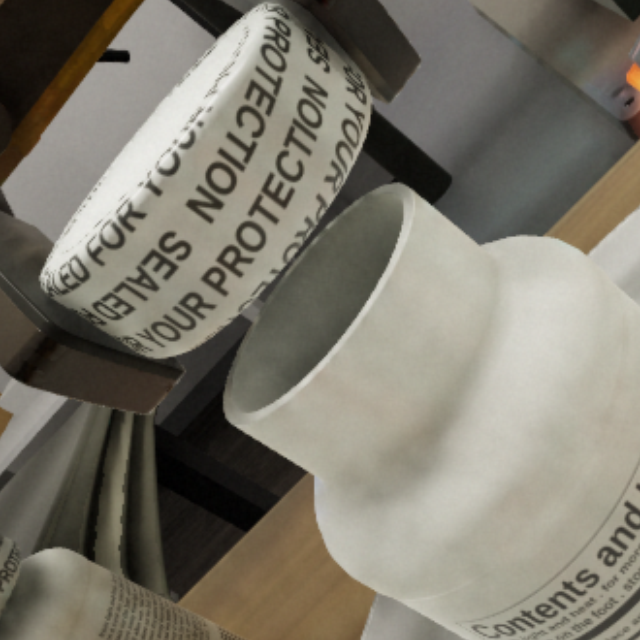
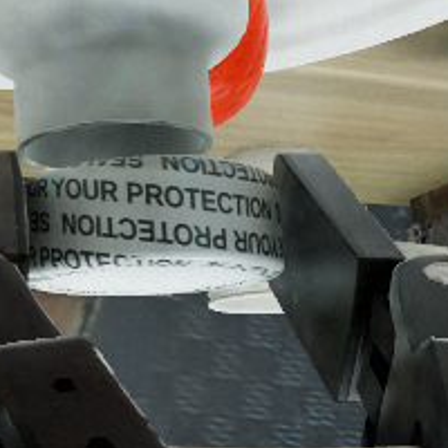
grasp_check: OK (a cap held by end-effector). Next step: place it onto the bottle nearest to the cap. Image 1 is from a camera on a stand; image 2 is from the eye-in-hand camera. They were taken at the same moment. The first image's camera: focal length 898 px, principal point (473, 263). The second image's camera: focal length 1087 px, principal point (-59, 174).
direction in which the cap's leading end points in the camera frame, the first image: [0.69, 0.58, 0.43]
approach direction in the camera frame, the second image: [-0.01, -0.97, 0.25]
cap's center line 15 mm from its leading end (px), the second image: (149, 279)
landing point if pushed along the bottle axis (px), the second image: (141, 135)
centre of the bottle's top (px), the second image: (113, 150)
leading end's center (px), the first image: (264, 220)
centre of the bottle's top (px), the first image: (313, 296)
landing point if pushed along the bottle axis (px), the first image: (316, 259)
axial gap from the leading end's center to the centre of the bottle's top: 7.7 mm
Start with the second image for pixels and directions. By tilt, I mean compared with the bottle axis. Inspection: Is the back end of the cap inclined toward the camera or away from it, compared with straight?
The back end is inclined 1.6° away from the camera.
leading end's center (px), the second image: (143, 183)
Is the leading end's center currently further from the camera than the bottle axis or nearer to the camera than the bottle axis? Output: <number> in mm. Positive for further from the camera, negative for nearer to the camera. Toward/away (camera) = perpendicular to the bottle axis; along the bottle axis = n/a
-7.5
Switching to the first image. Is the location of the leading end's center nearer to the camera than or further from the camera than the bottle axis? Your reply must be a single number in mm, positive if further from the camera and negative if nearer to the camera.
8.0
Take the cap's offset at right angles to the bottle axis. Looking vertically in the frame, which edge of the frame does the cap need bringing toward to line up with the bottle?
The bottom edge
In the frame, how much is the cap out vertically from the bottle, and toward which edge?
3.6 mm, toward the top edge
